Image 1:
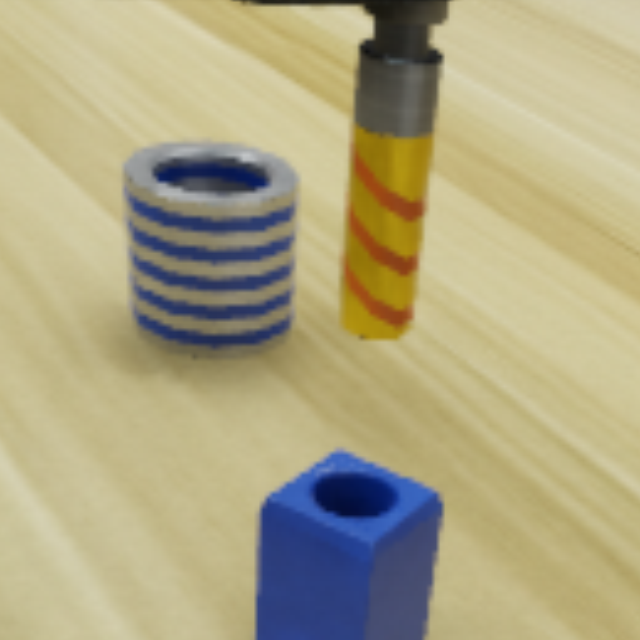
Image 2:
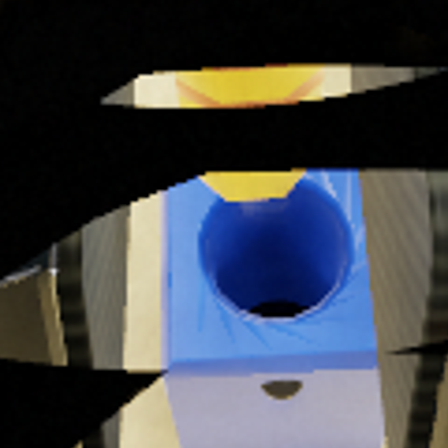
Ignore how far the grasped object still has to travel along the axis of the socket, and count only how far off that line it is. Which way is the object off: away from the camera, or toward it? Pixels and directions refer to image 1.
away
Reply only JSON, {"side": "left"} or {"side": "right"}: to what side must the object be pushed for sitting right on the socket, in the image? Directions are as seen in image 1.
{"side": "left"}
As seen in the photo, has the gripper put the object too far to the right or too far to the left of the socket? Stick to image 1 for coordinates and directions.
It has put it too far to the right.
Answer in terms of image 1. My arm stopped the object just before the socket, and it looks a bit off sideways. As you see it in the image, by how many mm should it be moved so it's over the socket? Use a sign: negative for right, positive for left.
+1 mm
